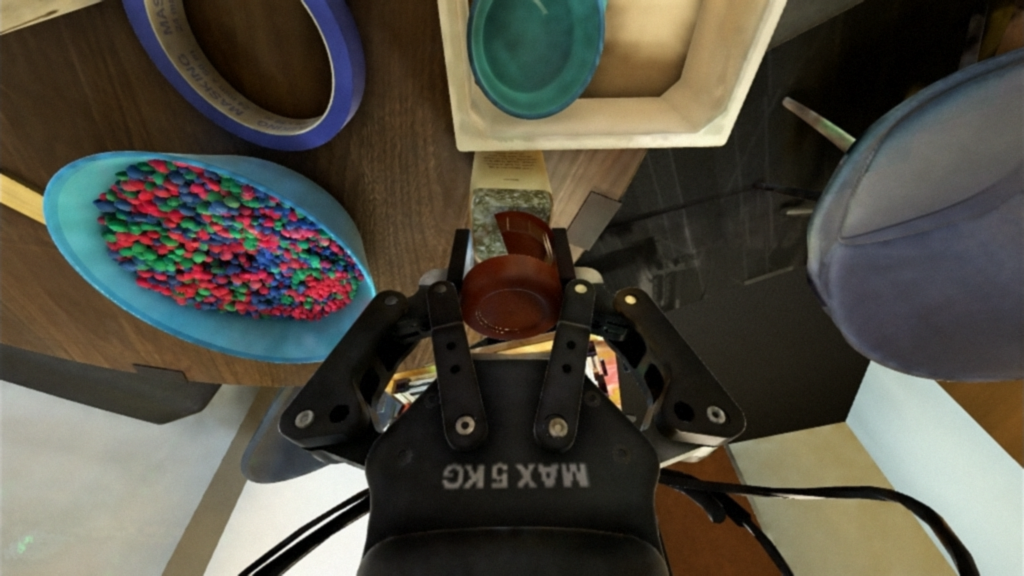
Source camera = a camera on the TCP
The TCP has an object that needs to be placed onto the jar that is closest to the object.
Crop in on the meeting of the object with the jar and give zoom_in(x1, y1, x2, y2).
zoom_in(420, 190, 580, 350)
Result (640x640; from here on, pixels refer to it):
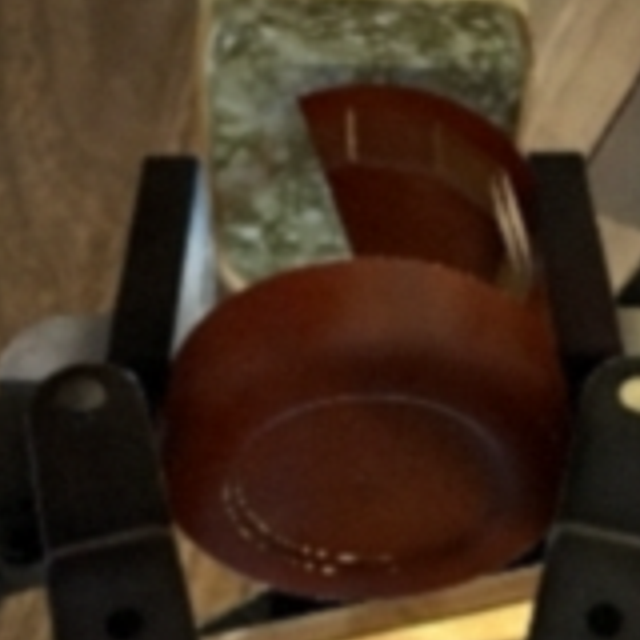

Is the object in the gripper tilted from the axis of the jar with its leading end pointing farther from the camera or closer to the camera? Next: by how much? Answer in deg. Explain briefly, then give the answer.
Leading end at (366, 404)
10 mm back along its center line: (367, 474)
If it were straight, that would be at (368, 470)
The difference has a component of 3.5 px farther from the camera
At about 6.27 px/mm, that's 3.5 / 6.27 = 0.6 mm
Its tail end leans asin(0.6 / 10) = 3° that way, so its leading end points closer to the camera
Final answer: Closer, 3°

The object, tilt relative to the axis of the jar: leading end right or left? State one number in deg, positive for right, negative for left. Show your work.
Leading end at (366, 404)
10 mm back along its center line: (367, 474)
If it were straight, that would be at (368, 470)
The difference has a component of 1.3 px left
At about 9.38 px/mm, that's 1.3 / 9.38 = 0.1 mm
Its tail end leans asin(0.1 / 10) = 1° that way, so its leading end points right
Final answer: 1

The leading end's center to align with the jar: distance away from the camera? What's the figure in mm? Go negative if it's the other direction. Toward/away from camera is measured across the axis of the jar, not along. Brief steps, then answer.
Leading end at (366, 404), jar at (366, 292)
Gap along the axis ≈ 14.0 mm
Pushed straight on, it lands at (364, 320)
Its miss has a component of 28.4 px farther from the camera
Scale that way ≈ 6.4 px/mm
Offset = 28.4 / 6.4 = 4.4 mm
Final answer: -4.4

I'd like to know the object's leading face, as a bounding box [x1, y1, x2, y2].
[166, 255, 566, 523]

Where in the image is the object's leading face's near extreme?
(361, 254)

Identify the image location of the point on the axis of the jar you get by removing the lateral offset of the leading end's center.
(368, 375)
